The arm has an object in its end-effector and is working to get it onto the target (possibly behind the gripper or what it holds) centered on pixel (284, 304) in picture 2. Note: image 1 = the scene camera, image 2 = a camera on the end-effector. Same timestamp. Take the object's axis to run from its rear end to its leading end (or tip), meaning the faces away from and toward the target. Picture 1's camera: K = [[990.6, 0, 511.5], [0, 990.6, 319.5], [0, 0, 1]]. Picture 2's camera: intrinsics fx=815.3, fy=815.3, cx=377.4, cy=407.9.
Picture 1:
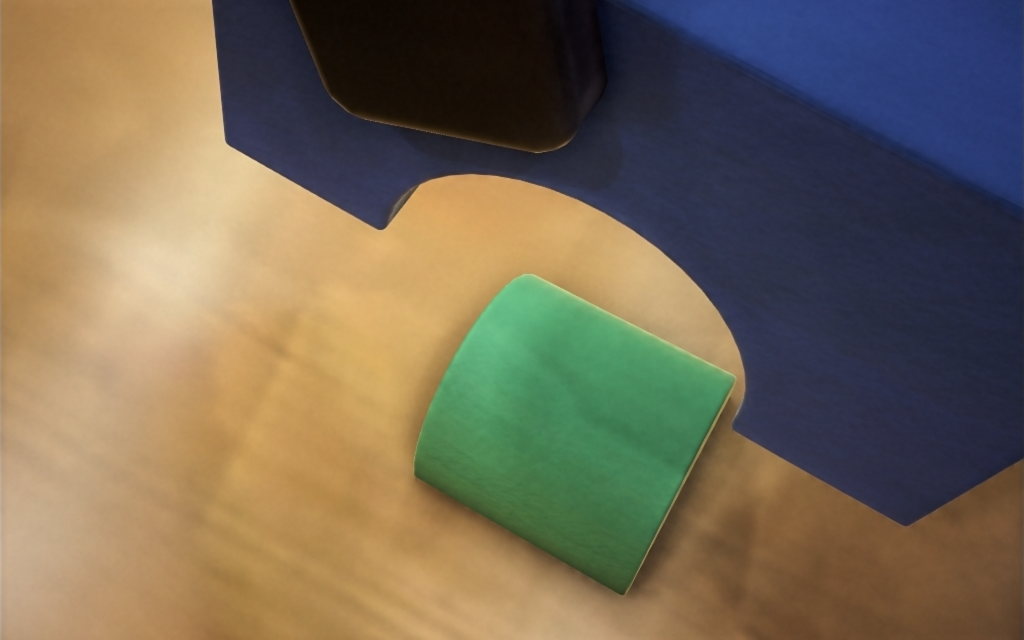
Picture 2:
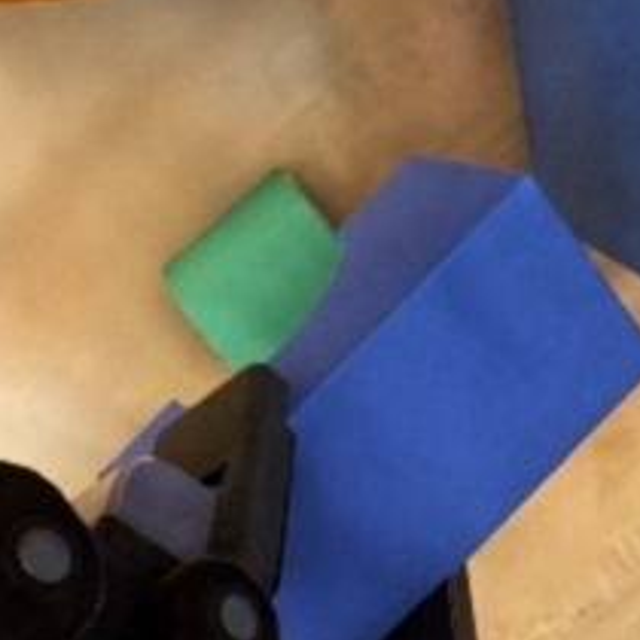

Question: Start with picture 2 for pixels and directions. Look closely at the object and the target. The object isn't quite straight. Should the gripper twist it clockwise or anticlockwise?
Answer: clockwise

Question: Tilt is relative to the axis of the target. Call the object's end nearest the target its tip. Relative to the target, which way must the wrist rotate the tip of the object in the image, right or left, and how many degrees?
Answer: Right, 8 degrees

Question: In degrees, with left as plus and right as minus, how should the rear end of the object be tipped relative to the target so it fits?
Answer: +8°

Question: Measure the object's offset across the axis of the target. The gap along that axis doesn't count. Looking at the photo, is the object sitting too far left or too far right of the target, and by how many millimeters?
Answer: Too far right, 1.1 mm

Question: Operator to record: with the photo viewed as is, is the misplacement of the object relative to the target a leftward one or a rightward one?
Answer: Rightward

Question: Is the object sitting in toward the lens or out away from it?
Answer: out

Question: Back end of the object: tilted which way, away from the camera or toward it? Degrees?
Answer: Toward the camera, 4°

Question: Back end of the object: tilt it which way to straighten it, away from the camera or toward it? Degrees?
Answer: Away from the camera, 4°

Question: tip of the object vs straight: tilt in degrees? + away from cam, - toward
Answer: +4°
